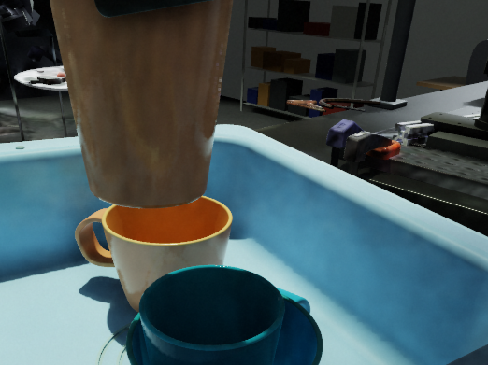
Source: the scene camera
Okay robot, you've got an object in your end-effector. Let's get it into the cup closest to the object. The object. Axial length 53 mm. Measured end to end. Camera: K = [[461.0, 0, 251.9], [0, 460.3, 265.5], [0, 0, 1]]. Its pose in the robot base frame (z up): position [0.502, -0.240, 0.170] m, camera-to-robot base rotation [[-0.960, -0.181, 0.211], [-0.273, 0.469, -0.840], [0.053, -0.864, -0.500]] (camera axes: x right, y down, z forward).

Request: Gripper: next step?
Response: Move the object 16.5 mm right and 11.6 mm to the near side. Then push it straight in.
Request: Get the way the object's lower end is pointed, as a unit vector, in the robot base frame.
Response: [0.01, 0.04, -1.00]
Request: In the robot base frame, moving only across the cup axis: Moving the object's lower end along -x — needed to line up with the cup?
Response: yes
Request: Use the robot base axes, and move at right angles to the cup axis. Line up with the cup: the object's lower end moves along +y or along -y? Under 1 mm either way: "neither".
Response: +y
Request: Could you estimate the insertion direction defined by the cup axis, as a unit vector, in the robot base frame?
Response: [0.00, 0.00, -1.00]
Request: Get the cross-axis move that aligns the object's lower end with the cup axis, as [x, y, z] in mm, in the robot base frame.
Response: [-19.8, 3.9, 0.0]
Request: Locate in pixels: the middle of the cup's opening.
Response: (212, 300)
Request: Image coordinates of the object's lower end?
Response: (149, 189)
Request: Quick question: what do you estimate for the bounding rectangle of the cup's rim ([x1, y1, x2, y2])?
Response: [144, 267, 279, 343]
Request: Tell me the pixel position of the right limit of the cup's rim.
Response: (279, 298)
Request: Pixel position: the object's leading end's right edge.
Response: (206, 190)
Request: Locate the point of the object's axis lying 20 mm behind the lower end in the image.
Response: (147, 112)
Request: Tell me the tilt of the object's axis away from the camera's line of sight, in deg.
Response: 71
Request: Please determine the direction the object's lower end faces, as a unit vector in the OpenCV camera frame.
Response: [-0.08, 0.88, 0.47]
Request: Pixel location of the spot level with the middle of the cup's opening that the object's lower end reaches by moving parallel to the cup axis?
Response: (155, 280)
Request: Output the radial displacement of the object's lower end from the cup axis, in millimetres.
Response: 20.1
